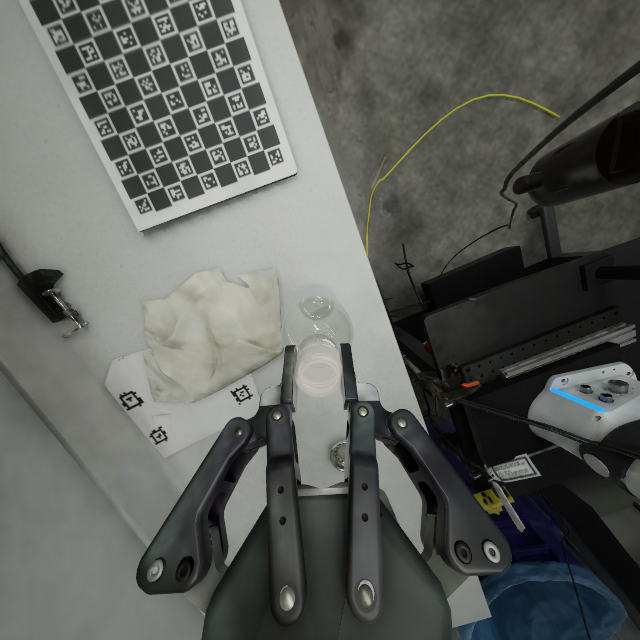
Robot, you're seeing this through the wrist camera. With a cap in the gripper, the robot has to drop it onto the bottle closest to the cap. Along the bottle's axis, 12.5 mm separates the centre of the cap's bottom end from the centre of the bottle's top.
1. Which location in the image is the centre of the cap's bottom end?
[318, 361]
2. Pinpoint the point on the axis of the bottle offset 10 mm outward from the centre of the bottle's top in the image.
[318, 360]
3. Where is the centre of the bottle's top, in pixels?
[317, 354]
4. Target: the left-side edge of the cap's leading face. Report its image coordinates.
[296, 362]
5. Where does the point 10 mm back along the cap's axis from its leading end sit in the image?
[318, 369]
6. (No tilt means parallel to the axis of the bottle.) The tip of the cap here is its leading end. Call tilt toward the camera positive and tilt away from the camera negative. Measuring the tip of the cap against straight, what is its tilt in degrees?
+6°
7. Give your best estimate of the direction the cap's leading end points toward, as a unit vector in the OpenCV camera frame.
[-0.02, -0.33, 0.94]
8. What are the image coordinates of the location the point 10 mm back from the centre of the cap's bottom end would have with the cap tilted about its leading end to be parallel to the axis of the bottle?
[318, 368]
